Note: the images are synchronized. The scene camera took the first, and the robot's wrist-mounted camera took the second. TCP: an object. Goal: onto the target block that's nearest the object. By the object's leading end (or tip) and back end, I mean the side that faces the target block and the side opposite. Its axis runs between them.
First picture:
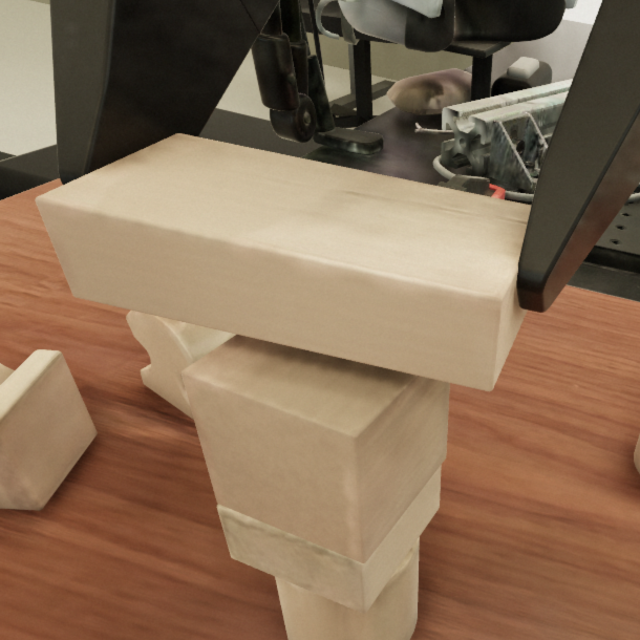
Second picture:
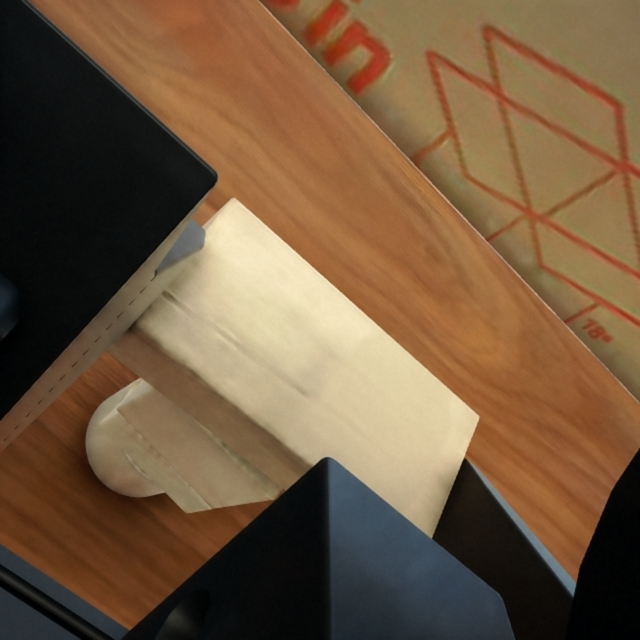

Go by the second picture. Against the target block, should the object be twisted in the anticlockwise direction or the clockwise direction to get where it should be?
clockwise
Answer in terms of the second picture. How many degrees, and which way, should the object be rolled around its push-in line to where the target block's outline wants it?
8° clockwise.
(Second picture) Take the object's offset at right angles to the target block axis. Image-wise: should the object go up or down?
Up
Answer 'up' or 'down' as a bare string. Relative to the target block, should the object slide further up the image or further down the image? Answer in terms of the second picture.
up
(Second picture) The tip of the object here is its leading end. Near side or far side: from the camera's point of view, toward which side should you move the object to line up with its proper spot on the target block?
Far side
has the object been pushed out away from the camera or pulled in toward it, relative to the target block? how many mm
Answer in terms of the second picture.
pulled in toward the camera, 1.8 mm
